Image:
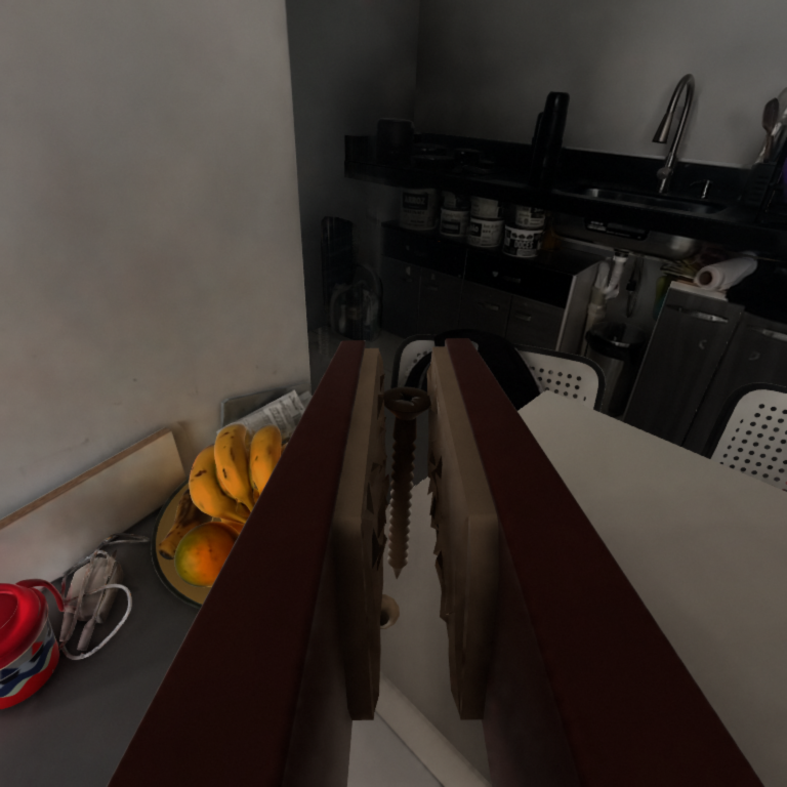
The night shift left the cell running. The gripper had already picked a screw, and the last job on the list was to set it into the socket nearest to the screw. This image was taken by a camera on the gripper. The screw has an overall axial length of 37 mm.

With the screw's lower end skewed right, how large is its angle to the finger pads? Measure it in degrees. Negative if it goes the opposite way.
-3.6
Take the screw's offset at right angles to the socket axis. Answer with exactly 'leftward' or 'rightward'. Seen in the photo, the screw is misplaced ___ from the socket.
rightward
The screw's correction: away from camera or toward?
Away from the camera.
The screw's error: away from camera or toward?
Toward the camera.
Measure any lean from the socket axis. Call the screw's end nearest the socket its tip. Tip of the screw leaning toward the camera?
Yes
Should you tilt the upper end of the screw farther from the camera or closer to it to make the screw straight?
closer
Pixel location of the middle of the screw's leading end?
[396, 579]
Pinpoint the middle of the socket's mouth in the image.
[380, 611]
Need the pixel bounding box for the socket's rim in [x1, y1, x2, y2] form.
[364, 596, 396, 626]
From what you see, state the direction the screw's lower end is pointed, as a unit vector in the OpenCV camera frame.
[-0.04, 0.89, 0.46]
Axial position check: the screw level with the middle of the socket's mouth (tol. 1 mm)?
No
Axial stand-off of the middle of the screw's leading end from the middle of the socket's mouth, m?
0.0149 m
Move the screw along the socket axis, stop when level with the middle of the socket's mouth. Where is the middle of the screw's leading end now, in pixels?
[393, 628]
